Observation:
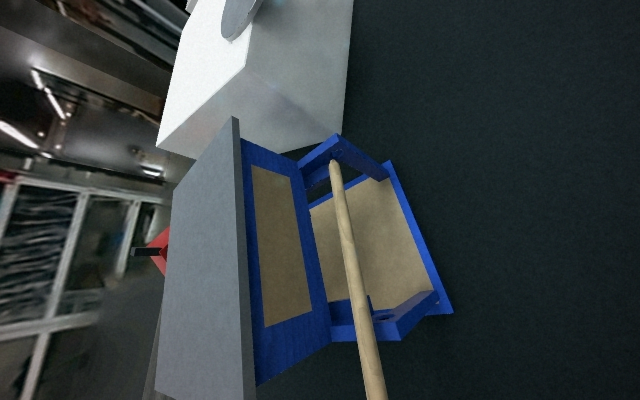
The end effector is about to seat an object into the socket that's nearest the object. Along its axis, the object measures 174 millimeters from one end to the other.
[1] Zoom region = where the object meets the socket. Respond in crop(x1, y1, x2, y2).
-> crop(270, 120, 370, 220)
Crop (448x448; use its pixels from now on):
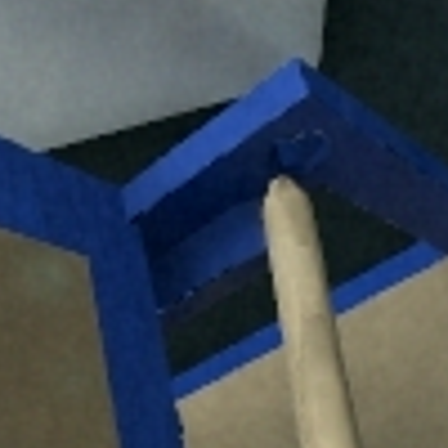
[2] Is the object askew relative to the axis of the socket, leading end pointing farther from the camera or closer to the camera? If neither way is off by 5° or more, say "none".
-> Farther
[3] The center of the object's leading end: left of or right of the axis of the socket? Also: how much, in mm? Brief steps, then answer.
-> Leading end at (281,182), socket at (297,153)
Gap along the axis ≈ 3.2 mm
Pushed straight in, it lands at (277,167)
Its miss has a component of 23.1 px left
Scale that way ≈ 5.75 px/mm
Offset = 23.1 / 5.75 = 4.0 mm
Answer: 4.0 mm left
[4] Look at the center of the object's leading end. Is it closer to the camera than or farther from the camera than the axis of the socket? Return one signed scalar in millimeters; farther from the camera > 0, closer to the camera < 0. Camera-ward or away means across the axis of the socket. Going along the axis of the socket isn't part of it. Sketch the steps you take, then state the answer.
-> Leading end at (281,182), socket at (297,153)
Gap along the axis ≈ 3.2 mm
Pushed straight in, it lands at (277,167)
Its miss has a component of 8.0 px farther from the camera
Scale that way ≈ 3.2 px/mm
Offset = 8.0 / 3.2 = 2.5 mm
Answer: 2.5
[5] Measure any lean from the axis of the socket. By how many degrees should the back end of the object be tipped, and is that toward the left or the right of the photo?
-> 4°, toward the right.
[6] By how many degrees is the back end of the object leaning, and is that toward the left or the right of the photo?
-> 4°, toward the left.
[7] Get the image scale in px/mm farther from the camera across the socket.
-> 3.3
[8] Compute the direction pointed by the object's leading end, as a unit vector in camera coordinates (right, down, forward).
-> [-0.10, -0.83, 0.55]
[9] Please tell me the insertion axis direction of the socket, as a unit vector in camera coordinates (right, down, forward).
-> [-0.21, -0.90, 0.38]
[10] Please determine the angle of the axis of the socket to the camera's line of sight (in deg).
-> 56
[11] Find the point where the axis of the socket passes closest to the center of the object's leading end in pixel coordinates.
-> (301,167)
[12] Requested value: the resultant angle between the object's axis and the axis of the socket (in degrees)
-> 13
